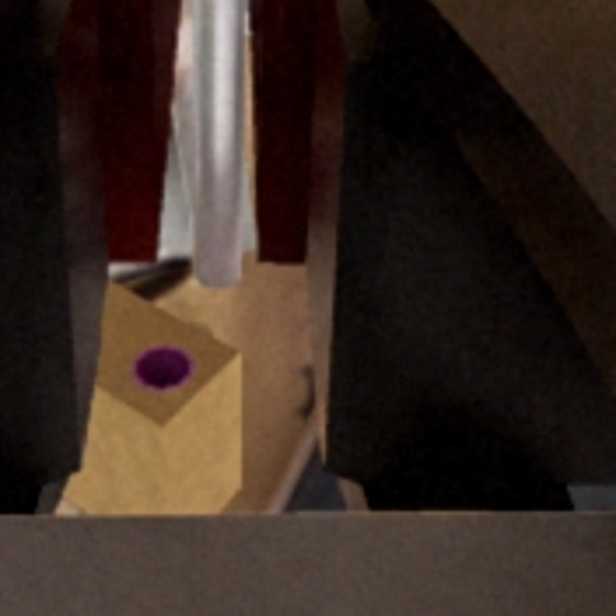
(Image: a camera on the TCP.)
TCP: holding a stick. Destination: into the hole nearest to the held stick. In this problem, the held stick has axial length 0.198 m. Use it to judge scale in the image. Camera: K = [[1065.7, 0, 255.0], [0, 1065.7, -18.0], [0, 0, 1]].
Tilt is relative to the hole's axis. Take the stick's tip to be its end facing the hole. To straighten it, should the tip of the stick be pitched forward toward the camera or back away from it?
The tip should be pitched forward toward the camera.

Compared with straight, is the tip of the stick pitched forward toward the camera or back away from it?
The tip is pitched back away from the camera.

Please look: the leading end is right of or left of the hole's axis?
right

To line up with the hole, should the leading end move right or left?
left
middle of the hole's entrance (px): [163, 367]
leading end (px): [217, 273]
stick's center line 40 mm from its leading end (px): [219, 32]
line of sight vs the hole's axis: 46°
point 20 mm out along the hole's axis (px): [159, 260]
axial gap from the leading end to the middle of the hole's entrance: 18 mm
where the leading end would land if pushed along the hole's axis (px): [218, 366]
